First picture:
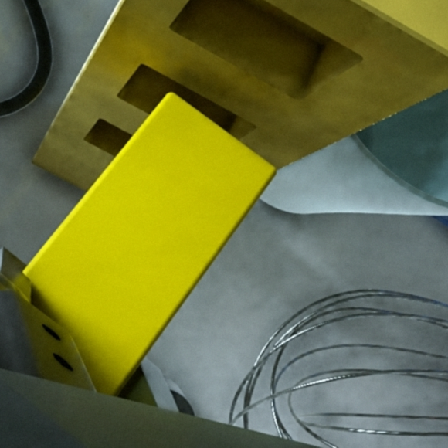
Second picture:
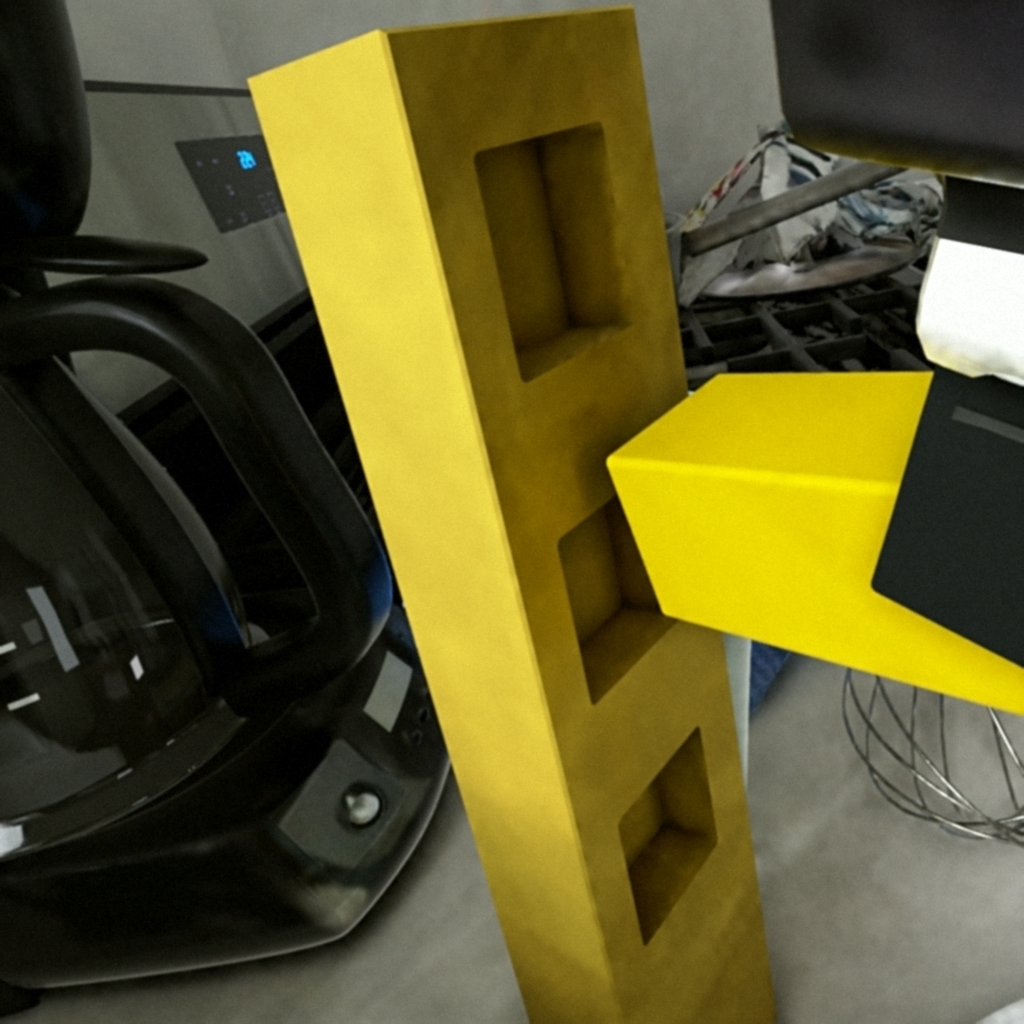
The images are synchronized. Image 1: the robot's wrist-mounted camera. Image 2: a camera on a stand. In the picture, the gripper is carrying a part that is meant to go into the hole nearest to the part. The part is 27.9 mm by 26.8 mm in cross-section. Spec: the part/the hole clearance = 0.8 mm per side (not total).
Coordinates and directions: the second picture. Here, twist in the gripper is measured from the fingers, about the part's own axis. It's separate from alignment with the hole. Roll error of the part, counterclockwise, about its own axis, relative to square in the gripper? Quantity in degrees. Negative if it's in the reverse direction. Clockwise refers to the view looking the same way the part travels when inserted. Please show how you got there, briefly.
Across its leading end, its midline runs from (662, 412) to (715, 568)
Square in the fingers, that would run from (677, 404) to (701, 577)
So it's rolled about 14° counterclockwise
=> +14

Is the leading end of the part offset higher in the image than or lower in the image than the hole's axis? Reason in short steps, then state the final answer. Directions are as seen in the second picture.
Leading end at (689, 493), hole at (625, 582)
Gap along the axis ≈ 9.5 mm
Pushed straight in, it lands at (637, 488)
Its miss has a component of 94.9 px toward the top of the picture
Scale that way ≈ 6.26 px/mm
Offset = 94.9 / 6.26 = 15.2 mm
=> Higher

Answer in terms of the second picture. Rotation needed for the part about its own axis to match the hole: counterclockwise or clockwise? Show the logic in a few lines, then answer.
Across its leading end, its midline runs from (662, 412) to (715, 568)
Matched to the hole, that would run from (670, 407) to (707, 574)
So it's rolled about 8° counterclockwise
=> Clockwise

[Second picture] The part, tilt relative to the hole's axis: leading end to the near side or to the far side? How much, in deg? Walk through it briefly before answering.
If it were straight, the part would be seen about 61° from end-on
It's seen about 48° from end-on
Its back end leans 61 - 48 = 13° to the near side, so its leading end points to the far side
=> 13° to the far side
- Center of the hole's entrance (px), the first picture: (183, 110)
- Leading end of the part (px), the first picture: (211, 151)
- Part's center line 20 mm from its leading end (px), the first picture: (155, 224)
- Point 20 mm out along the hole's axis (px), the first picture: (144, 188)
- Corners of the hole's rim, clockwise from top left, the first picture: (141, 62), (258, 126), (219, 152), (115, 96)
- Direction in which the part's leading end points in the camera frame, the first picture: [0.57, -0.73, 0.38]
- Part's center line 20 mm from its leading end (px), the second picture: (801, 508)
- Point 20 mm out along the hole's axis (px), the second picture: (740, 603)
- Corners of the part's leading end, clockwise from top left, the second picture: (601, 458), (717, 371), (764, 523), (661, 617)
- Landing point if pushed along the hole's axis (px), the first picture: (229, 113)

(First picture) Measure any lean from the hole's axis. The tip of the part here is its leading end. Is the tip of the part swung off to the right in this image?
Yes.

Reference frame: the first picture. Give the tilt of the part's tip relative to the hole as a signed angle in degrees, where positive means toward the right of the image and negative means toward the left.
+11°
